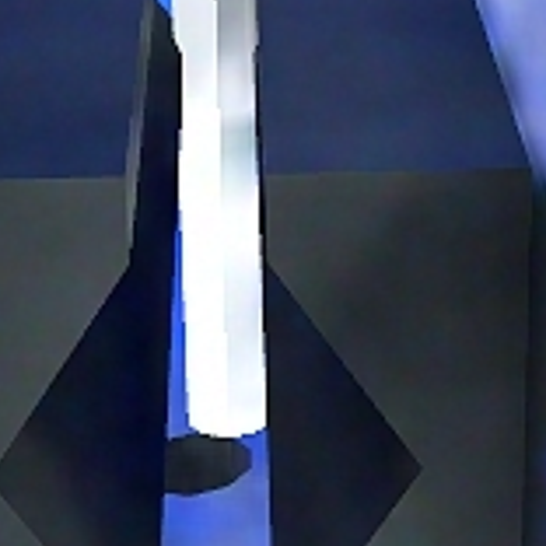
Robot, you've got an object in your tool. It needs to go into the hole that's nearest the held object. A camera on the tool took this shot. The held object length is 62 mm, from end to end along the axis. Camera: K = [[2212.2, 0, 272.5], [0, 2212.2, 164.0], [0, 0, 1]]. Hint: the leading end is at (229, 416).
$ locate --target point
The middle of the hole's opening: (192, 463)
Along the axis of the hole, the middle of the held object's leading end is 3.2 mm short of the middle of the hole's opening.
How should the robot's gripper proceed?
Tilt the object's rear end 4 degrees left, pivoting on its leading end. Shift the object 3 mm left. Then slide it straight in.
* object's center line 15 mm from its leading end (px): (221, 182)
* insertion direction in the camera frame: [0.09, 0.91, 0.40]
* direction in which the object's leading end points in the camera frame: [0.02, 0.93, 0.37]
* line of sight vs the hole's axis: 59 degrees
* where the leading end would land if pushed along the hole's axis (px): (234, 462)
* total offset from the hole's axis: 3 mm
